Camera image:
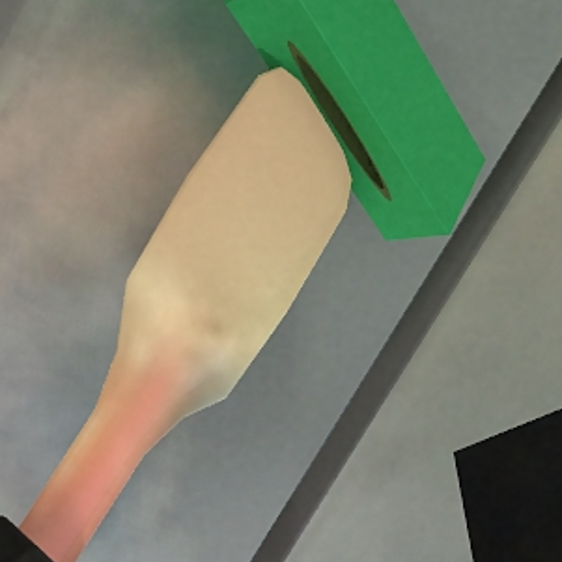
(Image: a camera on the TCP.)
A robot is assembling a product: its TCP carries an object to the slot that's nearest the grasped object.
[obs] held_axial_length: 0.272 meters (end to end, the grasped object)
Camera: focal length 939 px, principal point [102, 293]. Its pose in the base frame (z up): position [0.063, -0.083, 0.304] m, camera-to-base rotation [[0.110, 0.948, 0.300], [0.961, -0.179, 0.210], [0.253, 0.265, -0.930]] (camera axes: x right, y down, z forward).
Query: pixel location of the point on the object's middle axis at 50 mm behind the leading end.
[242, 242]
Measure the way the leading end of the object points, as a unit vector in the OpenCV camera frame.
[0.52, -0.73, 0.45]
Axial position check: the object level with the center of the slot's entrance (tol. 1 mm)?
yes
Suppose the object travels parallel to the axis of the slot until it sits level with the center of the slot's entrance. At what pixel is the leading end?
[322, 117]
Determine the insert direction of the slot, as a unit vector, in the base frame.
[-0.52, 0.71, -0.47]
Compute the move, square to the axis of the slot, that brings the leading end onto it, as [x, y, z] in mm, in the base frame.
[2.5, 4.1, 3.4]
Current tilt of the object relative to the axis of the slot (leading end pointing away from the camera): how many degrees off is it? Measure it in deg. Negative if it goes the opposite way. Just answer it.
1
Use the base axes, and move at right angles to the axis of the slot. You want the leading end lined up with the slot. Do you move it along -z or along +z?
+z
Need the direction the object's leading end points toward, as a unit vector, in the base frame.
[-0.50, 0.72, -0.48]
